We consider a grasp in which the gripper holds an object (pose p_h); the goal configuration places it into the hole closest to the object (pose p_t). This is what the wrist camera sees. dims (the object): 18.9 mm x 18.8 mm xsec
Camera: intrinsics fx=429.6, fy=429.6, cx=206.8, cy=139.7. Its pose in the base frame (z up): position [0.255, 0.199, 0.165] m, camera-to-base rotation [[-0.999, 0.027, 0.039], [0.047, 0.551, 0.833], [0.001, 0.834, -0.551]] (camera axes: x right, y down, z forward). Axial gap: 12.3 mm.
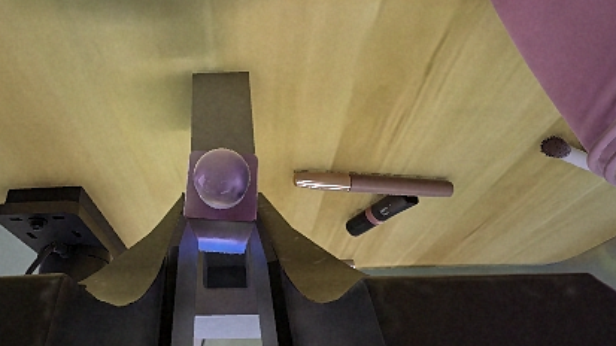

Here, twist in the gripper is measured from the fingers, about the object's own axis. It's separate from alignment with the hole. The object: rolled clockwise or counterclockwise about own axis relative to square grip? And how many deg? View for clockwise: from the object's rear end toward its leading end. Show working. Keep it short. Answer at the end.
Across its leading end, its midline runs from (200, 227) to (245, 231)
Square in the fingers, that would run from (200, 229) to (245, 228)
So it's rolled about 6° clockwise
=> 6° clockwise
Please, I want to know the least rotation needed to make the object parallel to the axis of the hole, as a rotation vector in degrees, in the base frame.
[12, 0, 1]
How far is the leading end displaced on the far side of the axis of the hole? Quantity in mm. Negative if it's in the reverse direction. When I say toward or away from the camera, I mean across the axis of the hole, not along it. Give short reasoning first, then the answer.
Leading end at (222, 229), hole at (226, 264)
Gap along the axis ≈ 12.3 mm
Pushed straight in, it lands at (223, 240)
Its miss has a component of 24.7 px away from the camera
Scale that way ≈ 2.29 px/mm
Offset = 24.7 / 2.29 = 10.8 mm
=> 10.8
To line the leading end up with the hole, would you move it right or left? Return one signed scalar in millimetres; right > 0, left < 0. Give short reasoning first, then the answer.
Leading end at (222, 229), hole at (226, 264)
Gap along the axis ≈ 12.3 mm
Pushed straight in, it lands at (223, 240)
Its miss has a component of 1.9 px left
Scale that way ≈ 2.34 px/mm
Offset = 1.9 / 2.34 = 0.8 mm
=> 0.8
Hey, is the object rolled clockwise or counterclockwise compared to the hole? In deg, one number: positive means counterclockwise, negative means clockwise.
-5
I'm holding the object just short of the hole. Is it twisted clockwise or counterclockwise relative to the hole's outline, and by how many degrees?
Clockwise, 5 degrees.
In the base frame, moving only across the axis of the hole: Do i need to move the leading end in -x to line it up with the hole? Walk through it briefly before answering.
Move right ≈ 0.8 mm, along [-1.00, 0.00, -0.02]
Move away from the camera ≈ -10.8 mm, along [0.02, 0.00, -1.00]
x: 0.8 × -1.0 + -10.8 × 0.02 = -1.0 mm
=> Yes
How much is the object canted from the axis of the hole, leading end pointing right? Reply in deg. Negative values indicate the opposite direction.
0
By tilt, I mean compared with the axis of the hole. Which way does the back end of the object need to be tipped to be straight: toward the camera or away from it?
The back end needs to be tipped away from the camera.
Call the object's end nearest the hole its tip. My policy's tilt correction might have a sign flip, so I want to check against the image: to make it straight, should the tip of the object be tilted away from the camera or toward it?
The tip should be tilted toward the camera.
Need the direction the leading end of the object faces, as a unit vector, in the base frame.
[0.01, 0.98, -0.21]
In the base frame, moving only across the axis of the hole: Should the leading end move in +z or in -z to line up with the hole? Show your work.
Move right ≈ 0.8 mm, along [-1.00, 0.00, -0.02]
Move away from the camera ≈ -10.8 mm, along [0.02, 0.00, -1.00]
z: 0.8 × -0.02 + -10.8 × -1.0 = 10.8 mm
=> +z
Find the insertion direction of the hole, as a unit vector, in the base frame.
[0.00, 1.00, 0.00]
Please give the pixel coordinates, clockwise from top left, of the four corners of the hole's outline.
(202, 242), (248, 241), (250, 287), (202, 288)
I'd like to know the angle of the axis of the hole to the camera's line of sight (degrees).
17
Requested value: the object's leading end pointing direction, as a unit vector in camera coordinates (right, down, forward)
[0.04, 0.36, 0.93]
